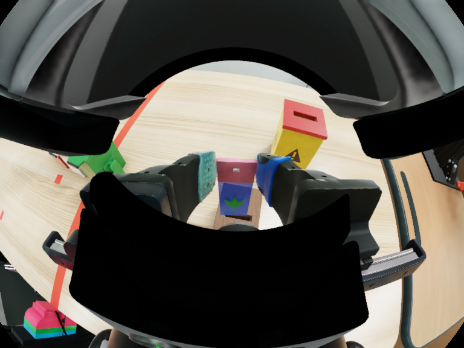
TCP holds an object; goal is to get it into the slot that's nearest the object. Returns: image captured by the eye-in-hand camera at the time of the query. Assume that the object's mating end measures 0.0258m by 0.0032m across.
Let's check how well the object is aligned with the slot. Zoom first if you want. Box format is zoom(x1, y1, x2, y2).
zoom(200, 140, 310, 250)
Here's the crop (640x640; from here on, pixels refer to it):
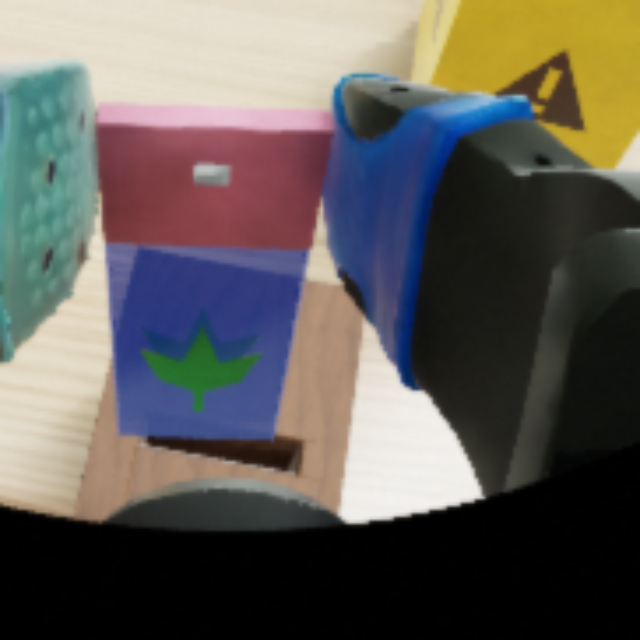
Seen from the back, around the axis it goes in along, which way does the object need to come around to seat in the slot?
Clockwise
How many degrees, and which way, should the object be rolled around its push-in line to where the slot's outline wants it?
9° clockwise.
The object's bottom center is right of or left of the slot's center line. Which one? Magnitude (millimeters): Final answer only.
4.7 mm left
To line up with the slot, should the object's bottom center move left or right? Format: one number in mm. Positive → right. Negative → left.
+4.7
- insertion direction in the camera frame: [-0.06, 0.54, 0.84]
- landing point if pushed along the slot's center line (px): (190, 460)
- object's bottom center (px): (196, 430)
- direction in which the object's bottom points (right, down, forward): [-0.02, 0.62, 0.78]
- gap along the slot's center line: 15.8 mm
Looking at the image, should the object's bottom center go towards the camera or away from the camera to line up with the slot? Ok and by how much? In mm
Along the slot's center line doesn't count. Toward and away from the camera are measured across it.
4.5 mm away
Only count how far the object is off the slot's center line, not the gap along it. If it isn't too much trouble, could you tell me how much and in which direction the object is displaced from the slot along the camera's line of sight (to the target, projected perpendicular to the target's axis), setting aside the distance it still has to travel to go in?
4.5 mm toward the camera
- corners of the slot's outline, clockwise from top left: (145, 411), (302, 441), (297, 474), (138, 444)
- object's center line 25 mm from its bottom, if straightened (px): (207, 370)
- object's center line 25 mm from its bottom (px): (201, 353)
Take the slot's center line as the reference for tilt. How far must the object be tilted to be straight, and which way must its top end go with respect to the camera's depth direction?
6 degrees, top end toward the camera
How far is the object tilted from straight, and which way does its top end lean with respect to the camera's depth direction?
6 degrees, top end away from the camera
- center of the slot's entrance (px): (221, 443)
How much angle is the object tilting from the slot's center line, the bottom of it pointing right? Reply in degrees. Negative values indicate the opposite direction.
+3
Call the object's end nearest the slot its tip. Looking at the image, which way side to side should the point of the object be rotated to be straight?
Left
